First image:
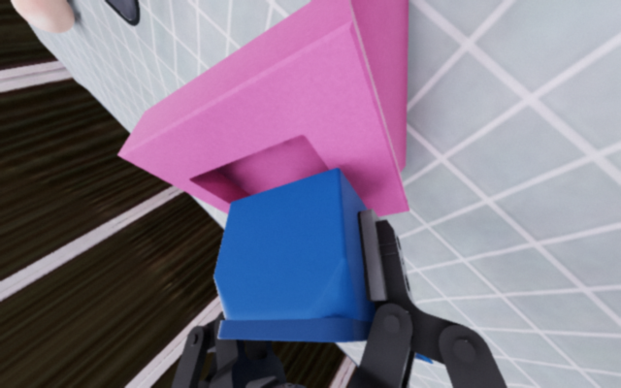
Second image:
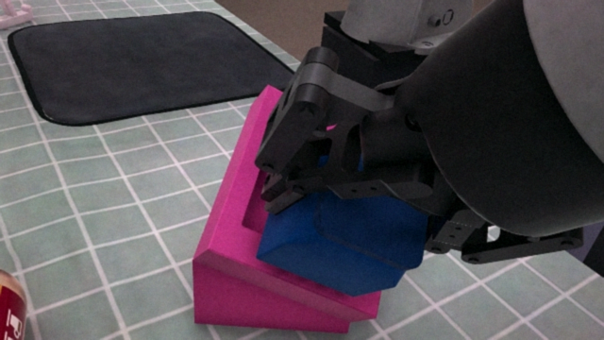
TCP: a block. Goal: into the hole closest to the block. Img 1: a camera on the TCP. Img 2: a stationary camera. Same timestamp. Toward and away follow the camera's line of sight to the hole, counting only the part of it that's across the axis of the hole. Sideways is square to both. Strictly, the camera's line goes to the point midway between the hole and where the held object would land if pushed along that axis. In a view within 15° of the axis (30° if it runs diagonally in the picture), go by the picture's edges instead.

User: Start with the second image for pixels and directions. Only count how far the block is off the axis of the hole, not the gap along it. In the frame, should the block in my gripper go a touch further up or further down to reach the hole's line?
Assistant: up

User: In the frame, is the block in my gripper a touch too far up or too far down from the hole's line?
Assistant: down

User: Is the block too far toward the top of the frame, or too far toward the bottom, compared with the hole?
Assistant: Too far toward the bottom
